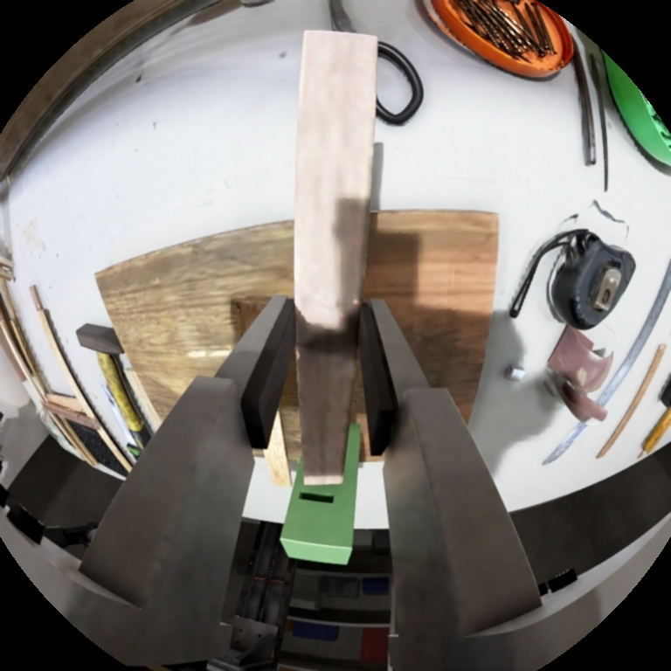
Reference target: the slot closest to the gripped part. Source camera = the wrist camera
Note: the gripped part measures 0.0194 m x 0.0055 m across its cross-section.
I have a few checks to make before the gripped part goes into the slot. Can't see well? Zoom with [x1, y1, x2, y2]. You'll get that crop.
[240, 390, 410, 560]
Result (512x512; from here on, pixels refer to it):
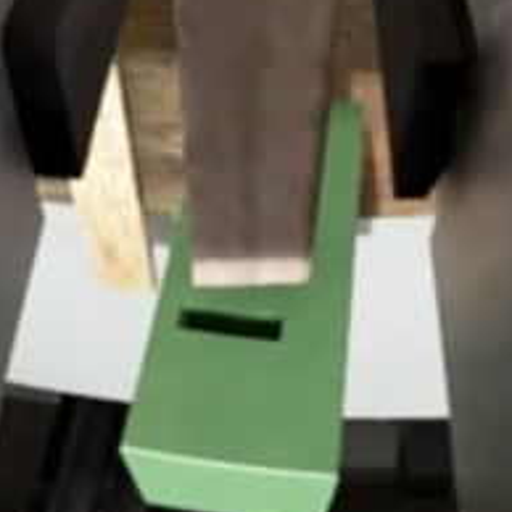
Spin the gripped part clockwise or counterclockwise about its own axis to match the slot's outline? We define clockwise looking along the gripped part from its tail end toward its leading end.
clockwise
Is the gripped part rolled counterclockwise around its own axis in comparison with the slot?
yes
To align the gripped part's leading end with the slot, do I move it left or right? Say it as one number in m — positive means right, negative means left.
-0.0040
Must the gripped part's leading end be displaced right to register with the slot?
no
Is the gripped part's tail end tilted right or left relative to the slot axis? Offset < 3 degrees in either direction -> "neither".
neither
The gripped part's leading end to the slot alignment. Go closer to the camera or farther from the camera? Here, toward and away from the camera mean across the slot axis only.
farther
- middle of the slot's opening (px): (230, 322)
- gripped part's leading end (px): (251, 272)
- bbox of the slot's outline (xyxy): [176, 301, 284, 342]
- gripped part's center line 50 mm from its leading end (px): (255, 74)
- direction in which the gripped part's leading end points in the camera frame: [-0.04, 0.88, 0.48]
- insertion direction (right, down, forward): [-0.03, 0.87, 0.49]
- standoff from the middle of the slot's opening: 0.0244 m
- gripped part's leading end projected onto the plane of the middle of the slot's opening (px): (251, 331)
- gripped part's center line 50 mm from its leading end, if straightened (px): (250, 77)
